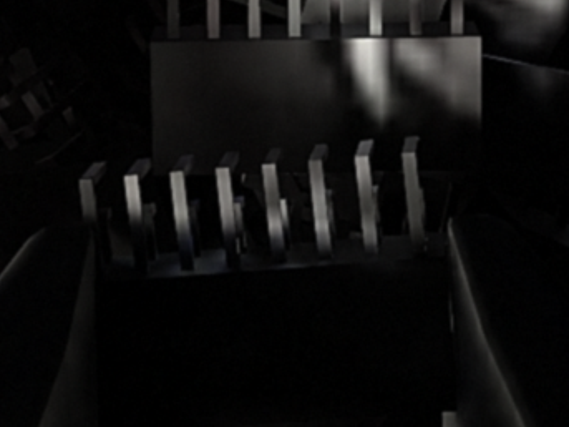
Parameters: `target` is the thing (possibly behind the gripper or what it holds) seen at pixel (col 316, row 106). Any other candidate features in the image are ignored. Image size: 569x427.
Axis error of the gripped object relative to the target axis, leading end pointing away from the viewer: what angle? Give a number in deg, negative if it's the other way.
2
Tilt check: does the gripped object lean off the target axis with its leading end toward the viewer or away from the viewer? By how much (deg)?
2° away
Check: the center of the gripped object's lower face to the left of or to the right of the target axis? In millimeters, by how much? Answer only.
3 mm left
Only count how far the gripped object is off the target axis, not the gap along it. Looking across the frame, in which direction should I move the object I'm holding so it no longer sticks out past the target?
To the right.
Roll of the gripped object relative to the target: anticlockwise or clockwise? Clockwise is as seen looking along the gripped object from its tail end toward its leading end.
anticlockwise
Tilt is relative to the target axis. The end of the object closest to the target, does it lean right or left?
It leans right.
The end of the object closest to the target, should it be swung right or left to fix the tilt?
It should be swung left.
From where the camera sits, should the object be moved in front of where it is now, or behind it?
in front
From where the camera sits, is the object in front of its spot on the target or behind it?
behind
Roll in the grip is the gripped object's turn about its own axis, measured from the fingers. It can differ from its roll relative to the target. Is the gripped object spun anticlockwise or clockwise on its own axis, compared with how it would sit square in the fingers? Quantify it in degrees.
5° anticlockwise
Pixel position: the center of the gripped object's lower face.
(267, 271)
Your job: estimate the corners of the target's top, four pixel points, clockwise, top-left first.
(149, 40), (482, 35), (483, 171), (152, 177)
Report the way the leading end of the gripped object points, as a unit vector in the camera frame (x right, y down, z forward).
[0.11, -0.09, 0.99]
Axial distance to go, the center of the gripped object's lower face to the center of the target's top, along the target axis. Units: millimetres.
Can't tell exactly when looking along the axis: probably 1 to 15 mm. A look from the side would settle it.
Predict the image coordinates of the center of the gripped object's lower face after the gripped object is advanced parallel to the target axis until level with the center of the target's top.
(270, 204)
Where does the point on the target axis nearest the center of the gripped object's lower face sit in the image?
(319, 162)
